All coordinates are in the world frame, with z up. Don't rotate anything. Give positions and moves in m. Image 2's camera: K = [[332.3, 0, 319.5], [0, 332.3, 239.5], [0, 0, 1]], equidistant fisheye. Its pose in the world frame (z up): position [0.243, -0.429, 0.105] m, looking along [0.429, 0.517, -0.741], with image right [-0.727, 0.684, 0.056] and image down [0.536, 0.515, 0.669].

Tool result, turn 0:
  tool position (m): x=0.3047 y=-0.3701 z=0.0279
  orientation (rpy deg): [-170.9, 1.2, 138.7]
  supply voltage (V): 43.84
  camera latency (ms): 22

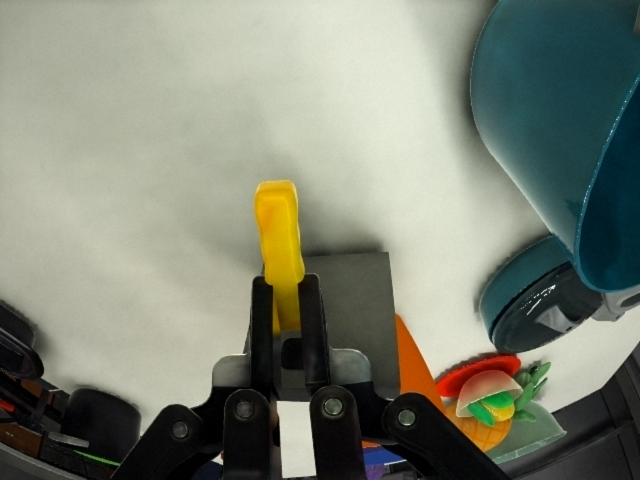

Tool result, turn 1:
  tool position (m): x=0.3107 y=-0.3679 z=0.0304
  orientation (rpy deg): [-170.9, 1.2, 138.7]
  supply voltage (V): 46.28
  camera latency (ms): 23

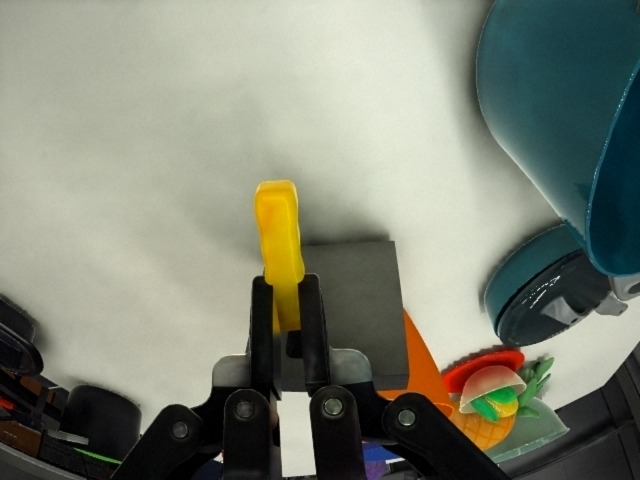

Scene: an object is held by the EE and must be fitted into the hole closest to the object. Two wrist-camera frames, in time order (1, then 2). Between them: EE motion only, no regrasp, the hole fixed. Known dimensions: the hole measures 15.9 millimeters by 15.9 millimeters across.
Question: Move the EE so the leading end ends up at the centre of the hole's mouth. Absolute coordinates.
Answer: x=0.3209 y=-0.3507 z=0.0275
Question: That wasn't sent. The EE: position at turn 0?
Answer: x=0.3047 y=-0.3701 z=0.0279
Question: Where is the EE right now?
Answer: x=0.3107 y=-0.3679 z=0.0304
